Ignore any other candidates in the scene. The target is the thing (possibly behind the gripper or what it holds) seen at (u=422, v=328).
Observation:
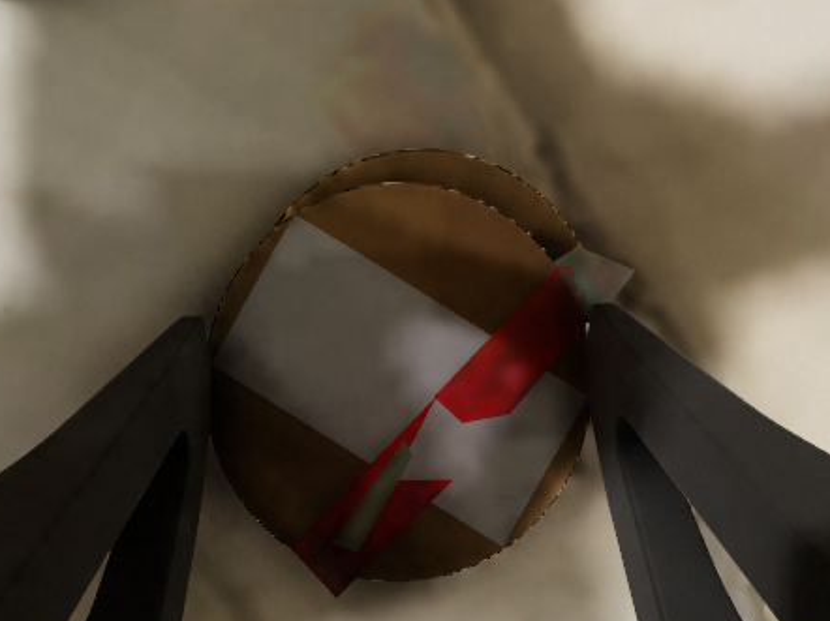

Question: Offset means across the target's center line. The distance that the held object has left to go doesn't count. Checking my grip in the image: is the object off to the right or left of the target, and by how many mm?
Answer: Left, 5 mm

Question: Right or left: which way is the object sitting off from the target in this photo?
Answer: left

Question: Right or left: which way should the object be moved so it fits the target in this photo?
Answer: right

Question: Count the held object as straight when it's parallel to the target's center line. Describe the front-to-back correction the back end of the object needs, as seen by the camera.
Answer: Leaning away from the camera

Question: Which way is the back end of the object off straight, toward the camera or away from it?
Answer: Toward the camera, by 9°.

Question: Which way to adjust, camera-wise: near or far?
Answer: Near.
